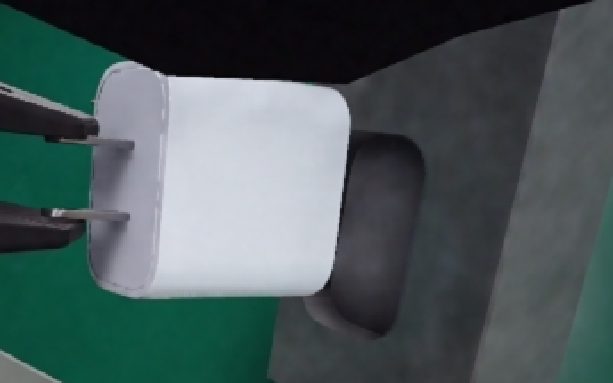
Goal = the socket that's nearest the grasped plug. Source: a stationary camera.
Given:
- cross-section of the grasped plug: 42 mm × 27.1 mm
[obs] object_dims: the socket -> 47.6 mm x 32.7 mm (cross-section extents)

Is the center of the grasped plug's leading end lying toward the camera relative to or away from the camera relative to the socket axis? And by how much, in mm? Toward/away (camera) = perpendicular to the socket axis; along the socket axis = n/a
toward, 7.0 mm
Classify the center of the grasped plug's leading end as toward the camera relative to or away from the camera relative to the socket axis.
toward
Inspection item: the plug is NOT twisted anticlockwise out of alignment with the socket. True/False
False
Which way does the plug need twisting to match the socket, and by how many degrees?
Clockwise, 4.7°
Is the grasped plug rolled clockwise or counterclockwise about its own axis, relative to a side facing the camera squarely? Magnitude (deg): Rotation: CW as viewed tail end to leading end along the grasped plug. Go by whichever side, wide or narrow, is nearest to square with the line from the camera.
clockwise, 0.5°
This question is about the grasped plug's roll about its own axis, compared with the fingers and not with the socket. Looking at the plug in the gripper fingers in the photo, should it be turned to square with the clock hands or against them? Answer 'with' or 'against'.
with
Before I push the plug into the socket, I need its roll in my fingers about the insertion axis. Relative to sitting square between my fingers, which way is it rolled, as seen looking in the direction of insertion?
Counterclockwise
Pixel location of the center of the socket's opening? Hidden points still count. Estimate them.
(357, 235)
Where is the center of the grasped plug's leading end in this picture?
(298, 193)
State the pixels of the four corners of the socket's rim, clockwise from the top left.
(328, 126), (433, 138), (389, 351), (296, 314)
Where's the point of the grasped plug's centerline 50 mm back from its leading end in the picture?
(87, 177)
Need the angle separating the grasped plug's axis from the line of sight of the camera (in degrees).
47.8°
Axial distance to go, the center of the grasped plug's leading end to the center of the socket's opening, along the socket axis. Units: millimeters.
25.7 mm
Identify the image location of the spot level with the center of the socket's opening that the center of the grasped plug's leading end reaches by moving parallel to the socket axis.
(383, 198)
